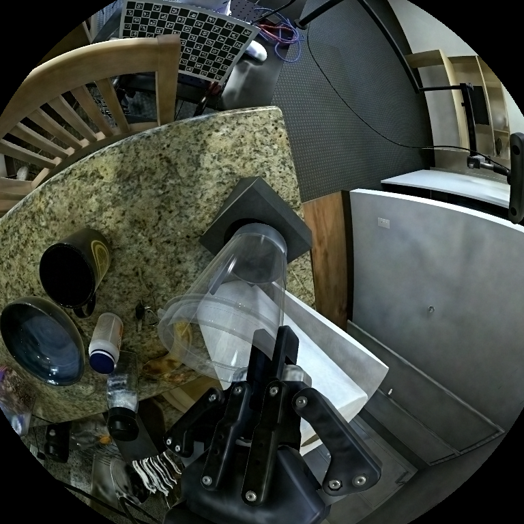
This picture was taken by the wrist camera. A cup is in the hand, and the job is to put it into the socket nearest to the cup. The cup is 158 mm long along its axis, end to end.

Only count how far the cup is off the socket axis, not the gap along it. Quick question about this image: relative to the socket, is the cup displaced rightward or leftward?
It's displaced rightward.
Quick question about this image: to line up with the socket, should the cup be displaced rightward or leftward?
It should be displaced leftward.
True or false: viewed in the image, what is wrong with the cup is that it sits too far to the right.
True
